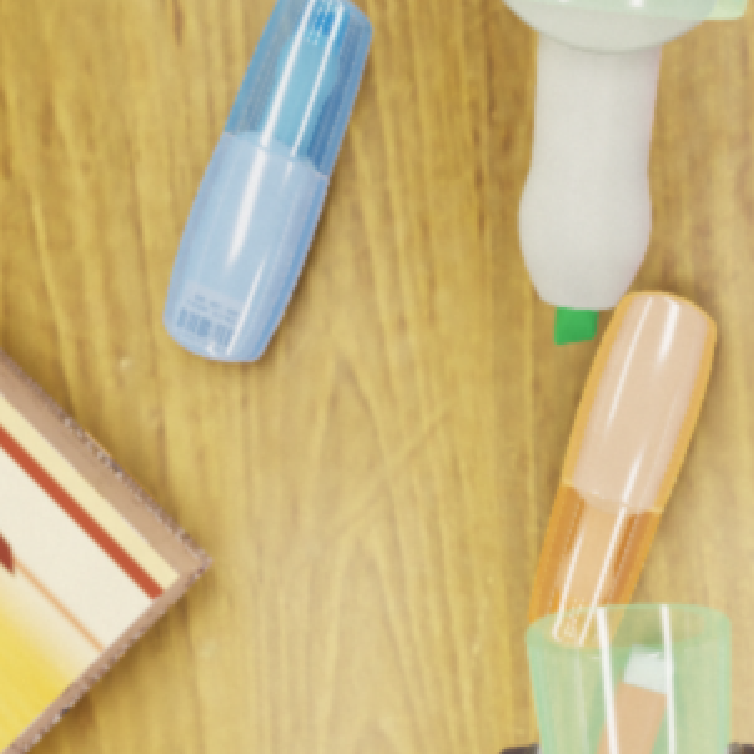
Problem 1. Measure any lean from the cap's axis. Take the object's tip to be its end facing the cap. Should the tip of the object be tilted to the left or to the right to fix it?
The tip should be tilted to the right.
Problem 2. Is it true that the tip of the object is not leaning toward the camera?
Yes
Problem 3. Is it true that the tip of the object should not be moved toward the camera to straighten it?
No
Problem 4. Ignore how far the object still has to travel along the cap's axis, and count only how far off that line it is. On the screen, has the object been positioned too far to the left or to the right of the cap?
It has been positioned too far to the left.
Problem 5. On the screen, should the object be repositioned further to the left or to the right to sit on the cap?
It should be repositioned further to the right.
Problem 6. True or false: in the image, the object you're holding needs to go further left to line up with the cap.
False
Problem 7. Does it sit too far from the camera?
No.
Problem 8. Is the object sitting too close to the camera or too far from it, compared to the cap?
Too close
